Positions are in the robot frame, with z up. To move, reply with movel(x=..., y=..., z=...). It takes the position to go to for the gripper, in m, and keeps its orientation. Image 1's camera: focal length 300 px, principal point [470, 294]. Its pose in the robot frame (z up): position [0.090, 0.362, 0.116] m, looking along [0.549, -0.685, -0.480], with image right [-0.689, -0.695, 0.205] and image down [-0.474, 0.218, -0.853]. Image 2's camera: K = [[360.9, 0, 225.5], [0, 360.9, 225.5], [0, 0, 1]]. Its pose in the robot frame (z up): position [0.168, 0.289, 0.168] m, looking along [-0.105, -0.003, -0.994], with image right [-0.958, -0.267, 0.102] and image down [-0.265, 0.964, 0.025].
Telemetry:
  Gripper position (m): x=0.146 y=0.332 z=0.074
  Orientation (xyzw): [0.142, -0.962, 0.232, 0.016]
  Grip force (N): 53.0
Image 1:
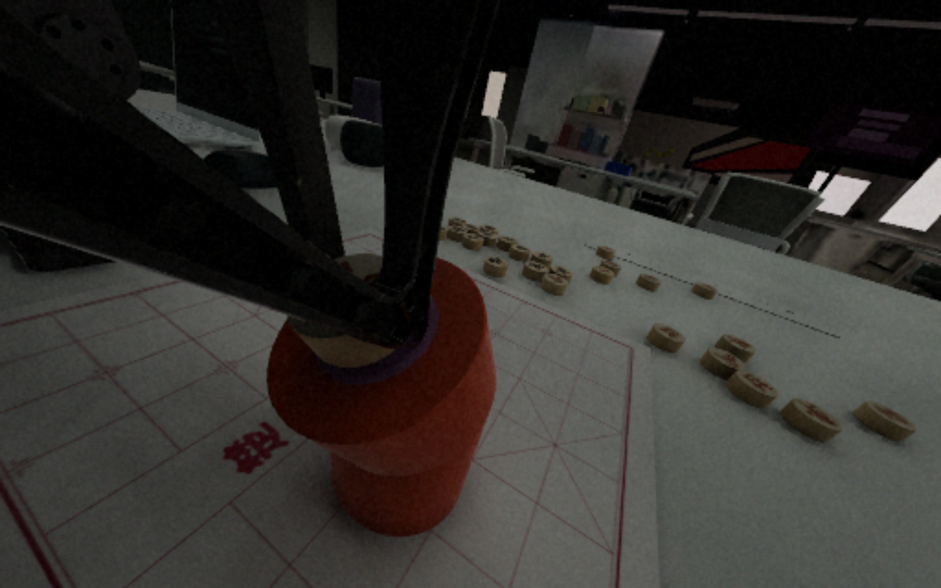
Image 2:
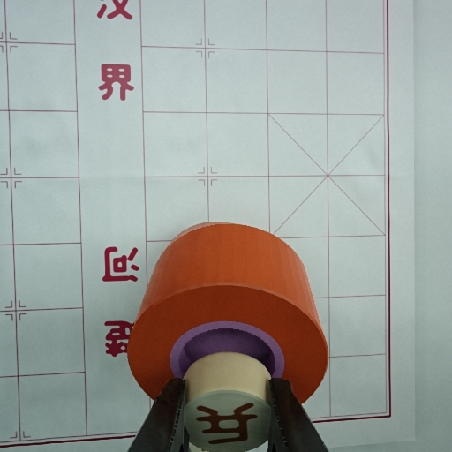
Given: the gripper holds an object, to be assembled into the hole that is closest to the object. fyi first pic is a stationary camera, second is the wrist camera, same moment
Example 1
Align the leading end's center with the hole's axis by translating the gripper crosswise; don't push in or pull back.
movel(x=0.147, y=0.330, z=0.075)
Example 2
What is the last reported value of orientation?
[0.142, -0.962, 0.232, 0.016]
